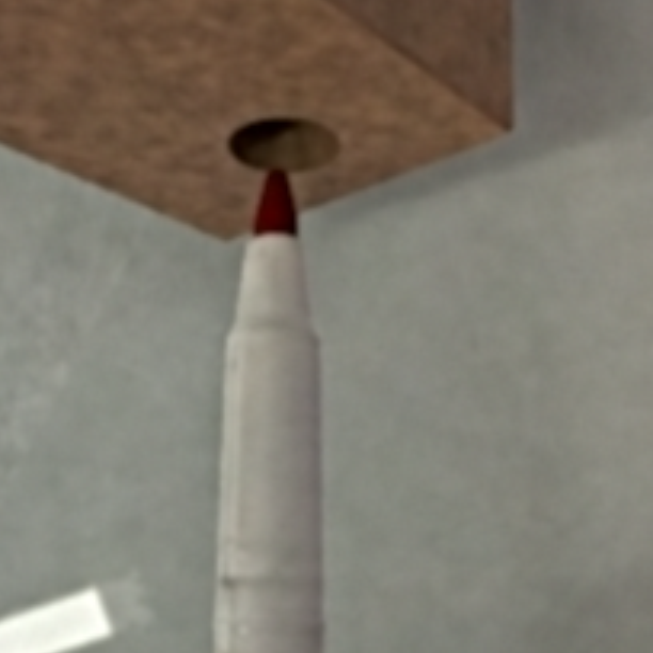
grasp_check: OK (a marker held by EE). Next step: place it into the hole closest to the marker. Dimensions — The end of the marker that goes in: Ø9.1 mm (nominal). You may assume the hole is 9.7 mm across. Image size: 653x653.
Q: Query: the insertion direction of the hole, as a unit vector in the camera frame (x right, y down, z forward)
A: [0.02, -0.99, 0.13]

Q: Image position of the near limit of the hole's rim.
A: [284, 116]

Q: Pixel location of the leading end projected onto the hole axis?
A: [283, 170]

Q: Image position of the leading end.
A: [276, 171]

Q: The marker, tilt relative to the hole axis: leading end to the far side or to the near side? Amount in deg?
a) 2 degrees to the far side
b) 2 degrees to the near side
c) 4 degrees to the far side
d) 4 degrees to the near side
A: d

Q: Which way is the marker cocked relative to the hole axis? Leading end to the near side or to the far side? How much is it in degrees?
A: near side, 4 degrees

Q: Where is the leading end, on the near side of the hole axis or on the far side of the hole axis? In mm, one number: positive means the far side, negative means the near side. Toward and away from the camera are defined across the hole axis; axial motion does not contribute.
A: 0.1

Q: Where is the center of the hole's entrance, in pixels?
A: [284, 146]

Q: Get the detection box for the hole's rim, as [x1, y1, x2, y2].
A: [227, 117, 340, 173]

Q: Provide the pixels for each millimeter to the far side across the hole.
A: 5.8

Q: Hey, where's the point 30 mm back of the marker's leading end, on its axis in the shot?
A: [272, 522]

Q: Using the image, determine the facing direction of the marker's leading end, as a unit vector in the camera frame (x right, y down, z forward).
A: [0.01, -1.00, 0.06]

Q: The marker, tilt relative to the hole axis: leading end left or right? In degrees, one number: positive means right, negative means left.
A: 0

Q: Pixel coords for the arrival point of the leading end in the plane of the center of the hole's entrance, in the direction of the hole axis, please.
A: [277, 146]

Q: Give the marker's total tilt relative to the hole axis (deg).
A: 4 degrees
